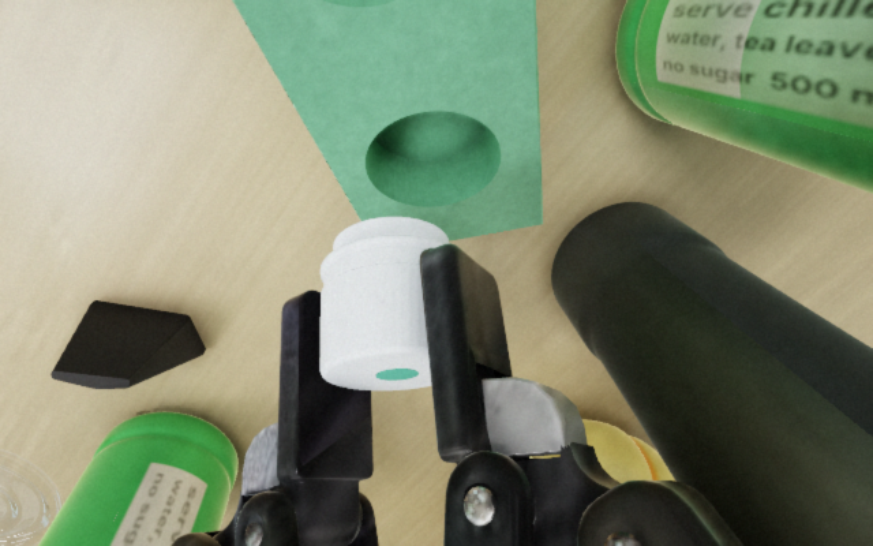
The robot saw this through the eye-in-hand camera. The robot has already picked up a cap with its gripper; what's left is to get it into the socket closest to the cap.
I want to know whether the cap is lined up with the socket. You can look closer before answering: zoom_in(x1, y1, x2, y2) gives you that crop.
zoom_in(200, 80, 570, 450)
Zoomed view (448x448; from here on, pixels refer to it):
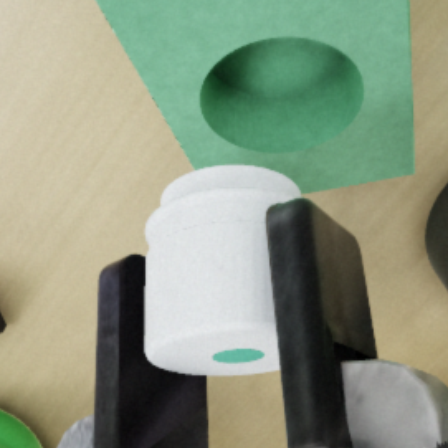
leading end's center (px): [231, 202]
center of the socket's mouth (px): [282, 101]
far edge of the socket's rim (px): [283, 152]
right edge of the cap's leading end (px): [301, 197]
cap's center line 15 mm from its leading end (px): [235, 277]
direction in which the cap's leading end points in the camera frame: [-0.08, -0.90, 0.44]
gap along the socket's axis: 24.2 mm
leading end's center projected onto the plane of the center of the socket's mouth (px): [228, 103]
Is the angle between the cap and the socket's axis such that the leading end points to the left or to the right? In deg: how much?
0°
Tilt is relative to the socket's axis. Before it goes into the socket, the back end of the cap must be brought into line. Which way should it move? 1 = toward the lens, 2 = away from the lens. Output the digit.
1
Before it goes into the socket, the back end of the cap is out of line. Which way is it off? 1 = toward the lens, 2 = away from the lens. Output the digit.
2
